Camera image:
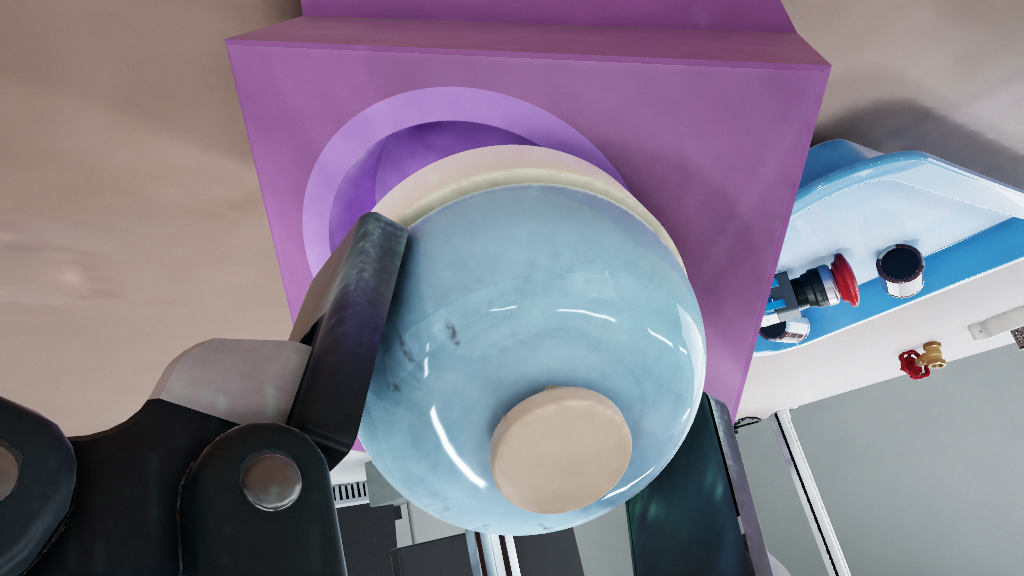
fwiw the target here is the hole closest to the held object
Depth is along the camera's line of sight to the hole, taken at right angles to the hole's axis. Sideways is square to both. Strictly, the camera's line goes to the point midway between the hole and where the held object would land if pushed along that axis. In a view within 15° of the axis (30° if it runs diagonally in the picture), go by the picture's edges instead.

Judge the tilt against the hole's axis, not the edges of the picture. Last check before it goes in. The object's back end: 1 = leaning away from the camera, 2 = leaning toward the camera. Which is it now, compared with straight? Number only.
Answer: 2
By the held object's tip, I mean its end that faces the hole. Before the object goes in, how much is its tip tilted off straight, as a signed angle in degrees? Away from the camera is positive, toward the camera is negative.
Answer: +16°
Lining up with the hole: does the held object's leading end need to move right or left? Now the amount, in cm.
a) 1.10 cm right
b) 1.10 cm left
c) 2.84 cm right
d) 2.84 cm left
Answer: b
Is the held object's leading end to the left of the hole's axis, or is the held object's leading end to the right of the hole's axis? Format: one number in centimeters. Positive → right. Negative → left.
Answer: 1.10
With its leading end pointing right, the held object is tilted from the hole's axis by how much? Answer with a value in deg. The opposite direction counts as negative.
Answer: -18
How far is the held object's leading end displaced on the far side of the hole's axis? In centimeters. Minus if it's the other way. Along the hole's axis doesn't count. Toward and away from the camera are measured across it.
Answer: -0.54
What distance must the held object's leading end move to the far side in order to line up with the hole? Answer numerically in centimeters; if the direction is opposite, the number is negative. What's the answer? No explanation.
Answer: 0.54
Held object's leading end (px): [506, 310]
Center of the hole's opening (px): [468, 269]
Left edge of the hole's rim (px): [331, 205]
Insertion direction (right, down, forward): [0.21, -0.52, 0.83]
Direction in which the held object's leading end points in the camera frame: [-0.18, -0.42, 0.89]
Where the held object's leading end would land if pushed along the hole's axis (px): [521, 271]
